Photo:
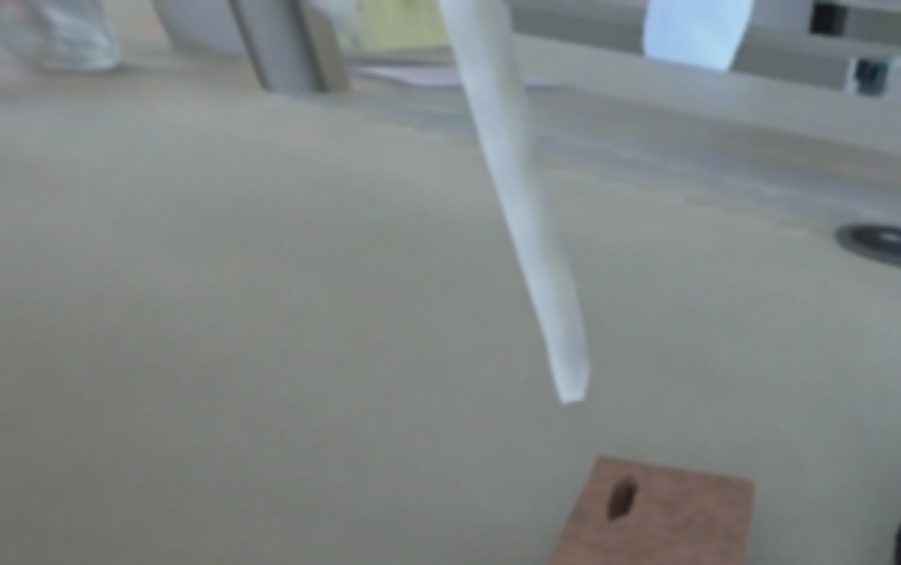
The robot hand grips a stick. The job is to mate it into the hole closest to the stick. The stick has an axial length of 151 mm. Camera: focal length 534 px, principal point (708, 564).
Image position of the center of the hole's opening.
(622, 497)
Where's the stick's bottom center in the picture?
(580, 386)
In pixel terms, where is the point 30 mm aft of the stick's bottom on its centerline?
(488, 61)
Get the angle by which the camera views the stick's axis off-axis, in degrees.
62.1°
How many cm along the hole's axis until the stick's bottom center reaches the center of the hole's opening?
1.82 cm
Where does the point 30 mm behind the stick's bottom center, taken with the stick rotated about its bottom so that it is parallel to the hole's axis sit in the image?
(553, 61)
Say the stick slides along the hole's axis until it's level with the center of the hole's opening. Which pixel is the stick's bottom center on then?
(590, 498)
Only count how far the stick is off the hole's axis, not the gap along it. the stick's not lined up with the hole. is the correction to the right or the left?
to the right
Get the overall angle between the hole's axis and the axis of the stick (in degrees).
10.3°
